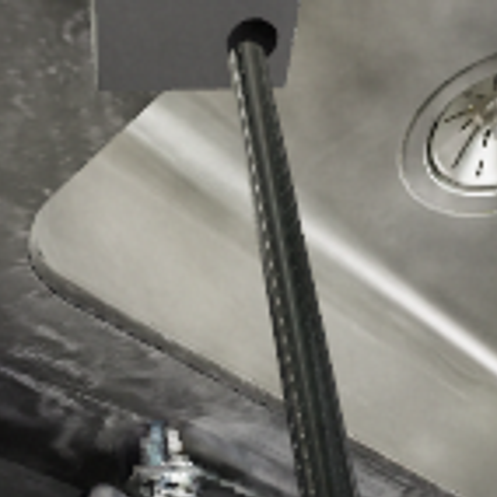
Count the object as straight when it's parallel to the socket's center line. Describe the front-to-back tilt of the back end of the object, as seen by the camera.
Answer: Leaning toward the camera

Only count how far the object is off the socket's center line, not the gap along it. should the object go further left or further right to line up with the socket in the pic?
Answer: further right

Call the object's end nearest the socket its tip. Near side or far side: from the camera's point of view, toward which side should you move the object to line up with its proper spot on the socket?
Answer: Near side

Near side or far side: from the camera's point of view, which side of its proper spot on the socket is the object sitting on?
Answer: Far side
